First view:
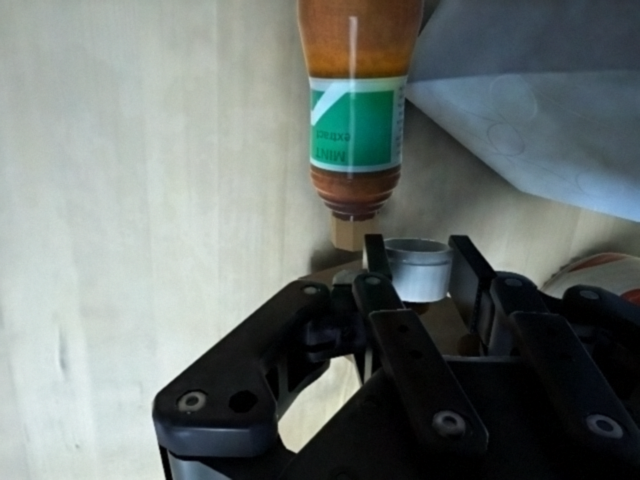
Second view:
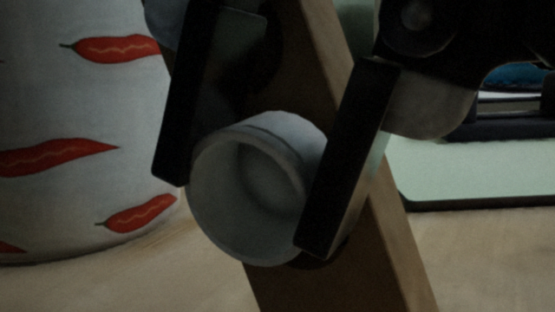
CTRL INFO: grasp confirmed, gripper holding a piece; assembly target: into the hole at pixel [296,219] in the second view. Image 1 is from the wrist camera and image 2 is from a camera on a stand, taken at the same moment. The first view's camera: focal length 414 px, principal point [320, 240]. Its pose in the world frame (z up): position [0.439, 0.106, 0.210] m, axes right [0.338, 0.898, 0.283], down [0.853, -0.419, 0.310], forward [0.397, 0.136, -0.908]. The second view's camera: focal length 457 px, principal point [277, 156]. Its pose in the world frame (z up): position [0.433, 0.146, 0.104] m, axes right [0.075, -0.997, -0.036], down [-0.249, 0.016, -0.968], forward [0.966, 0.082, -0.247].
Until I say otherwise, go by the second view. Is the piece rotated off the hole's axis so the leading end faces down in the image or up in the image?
up

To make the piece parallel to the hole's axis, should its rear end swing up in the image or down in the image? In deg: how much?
up, 7 degrees

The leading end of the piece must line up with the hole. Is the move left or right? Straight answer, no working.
left

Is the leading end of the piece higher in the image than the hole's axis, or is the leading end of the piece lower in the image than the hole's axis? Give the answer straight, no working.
higher

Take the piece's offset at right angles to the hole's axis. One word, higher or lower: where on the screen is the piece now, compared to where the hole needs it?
higher

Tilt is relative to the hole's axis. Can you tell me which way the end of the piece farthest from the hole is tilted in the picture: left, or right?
Left

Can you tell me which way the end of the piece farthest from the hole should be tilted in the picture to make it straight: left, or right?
Right

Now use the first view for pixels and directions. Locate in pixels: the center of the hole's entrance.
[396, 301]

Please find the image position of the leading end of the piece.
[411, 292]

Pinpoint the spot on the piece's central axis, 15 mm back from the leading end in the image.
[414, 256]

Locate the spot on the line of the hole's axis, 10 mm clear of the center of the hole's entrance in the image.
[398, 281]

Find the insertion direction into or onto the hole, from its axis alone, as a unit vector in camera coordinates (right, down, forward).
[0.01, 0.95, 0.33]

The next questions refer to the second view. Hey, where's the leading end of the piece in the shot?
[287, 166]

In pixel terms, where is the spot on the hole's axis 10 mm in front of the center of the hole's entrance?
[282, 233]

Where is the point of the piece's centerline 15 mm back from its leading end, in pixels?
[254, 192]

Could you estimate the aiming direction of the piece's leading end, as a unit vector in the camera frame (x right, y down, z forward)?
[0.47, -0.35, 0.81]

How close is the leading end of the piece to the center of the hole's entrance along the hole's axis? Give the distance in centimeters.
1.45 cm

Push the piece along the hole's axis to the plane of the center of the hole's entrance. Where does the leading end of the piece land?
[309, 151]

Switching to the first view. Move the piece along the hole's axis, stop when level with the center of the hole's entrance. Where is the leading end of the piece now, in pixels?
[409, 323]

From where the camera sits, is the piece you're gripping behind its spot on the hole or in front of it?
In front

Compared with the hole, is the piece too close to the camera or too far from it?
Too close
